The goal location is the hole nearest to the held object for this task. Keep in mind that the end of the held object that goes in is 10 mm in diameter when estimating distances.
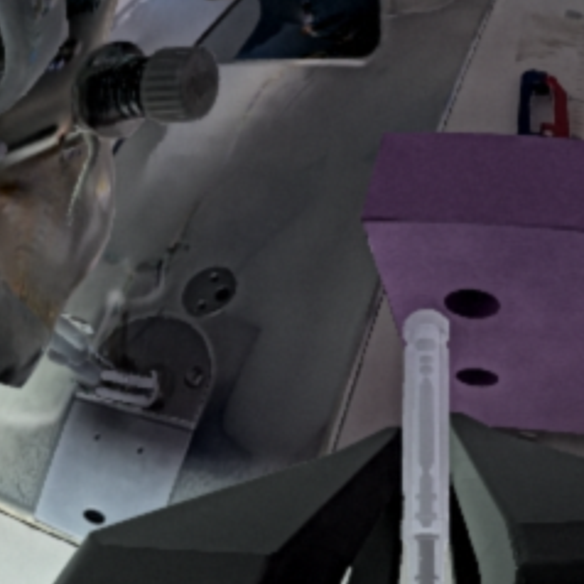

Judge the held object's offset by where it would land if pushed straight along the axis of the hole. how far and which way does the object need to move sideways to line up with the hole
10 mm right
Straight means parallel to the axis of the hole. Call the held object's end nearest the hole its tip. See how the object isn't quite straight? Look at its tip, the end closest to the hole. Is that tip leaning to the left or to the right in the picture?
Left
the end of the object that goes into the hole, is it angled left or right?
left
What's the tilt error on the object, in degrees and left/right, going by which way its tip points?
6.9° left
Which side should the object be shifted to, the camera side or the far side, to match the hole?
The camera side, 5 mm.
